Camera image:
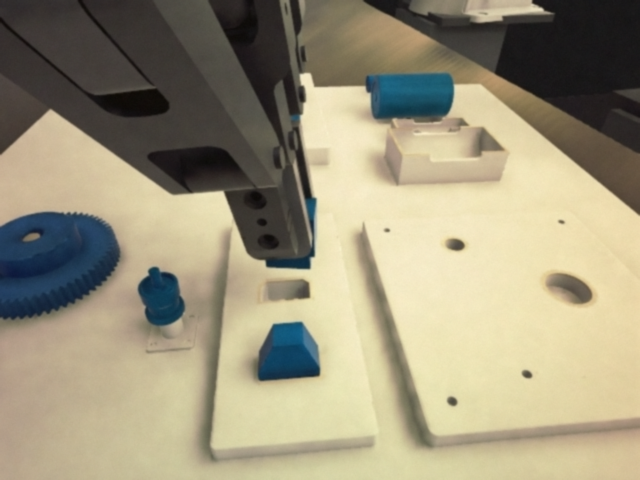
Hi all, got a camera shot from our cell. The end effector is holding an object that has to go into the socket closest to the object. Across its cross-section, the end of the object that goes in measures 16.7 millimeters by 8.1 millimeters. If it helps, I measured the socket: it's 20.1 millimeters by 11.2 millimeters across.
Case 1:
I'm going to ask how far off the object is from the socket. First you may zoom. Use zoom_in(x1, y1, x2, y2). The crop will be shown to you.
zoom_in(240, 230, 340, 330)
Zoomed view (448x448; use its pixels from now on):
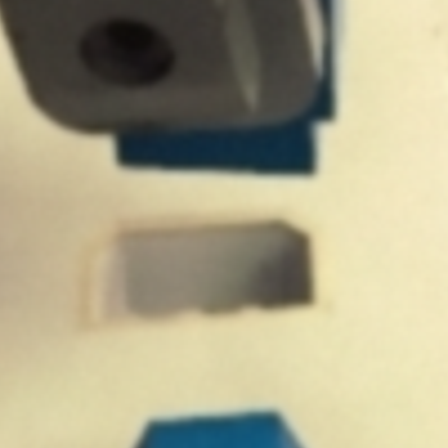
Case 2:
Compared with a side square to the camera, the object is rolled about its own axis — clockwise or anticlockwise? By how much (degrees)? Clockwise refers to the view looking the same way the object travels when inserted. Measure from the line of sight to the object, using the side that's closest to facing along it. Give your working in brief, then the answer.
Across its leading end, its midline runs from [124, 135] to [319, 142]
Square to the camera, that would run from [123, 147] to [319, 130]
So it's rolled about 10° clockwise
=> Clockwise, 10°
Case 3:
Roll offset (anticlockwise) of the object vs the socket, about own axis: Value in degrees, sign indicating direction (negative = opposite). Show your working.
Across its leading end, its midline runs from [124, 135] to [319, 142]
Matched to the socket, that would run from [123, 147] to [319, 130]
So it's rolled about 10° clockwise
=> -10
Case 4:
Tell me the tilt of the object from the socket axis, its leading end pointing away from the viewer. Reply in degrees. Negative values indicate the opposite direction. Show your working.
If it were straight, the object would be seen about 48° from end-on
It's seen about 44° from end-on
Its upper end leans 48 - 44 = 4° toward the viewer, so its leading end points away from the viewer
=> 4
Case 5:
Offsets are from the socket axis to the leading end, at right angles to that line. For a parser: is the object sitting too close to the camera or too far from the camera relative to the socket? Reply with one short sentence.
It is too close to the camera.
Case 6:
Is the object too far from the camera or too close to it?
Too close to the camera, by 1.9 mm.
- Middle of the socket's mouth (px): [201, 267]
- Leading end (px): [221, 138]
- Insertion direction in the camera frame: [-0.02, 0.78, 0.63]
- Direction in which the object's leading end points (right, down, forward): [0.01, 0.73, 0.68]
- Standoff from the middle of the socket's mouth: 17.3 mm
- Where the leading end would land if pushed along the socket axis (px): [227, 280]
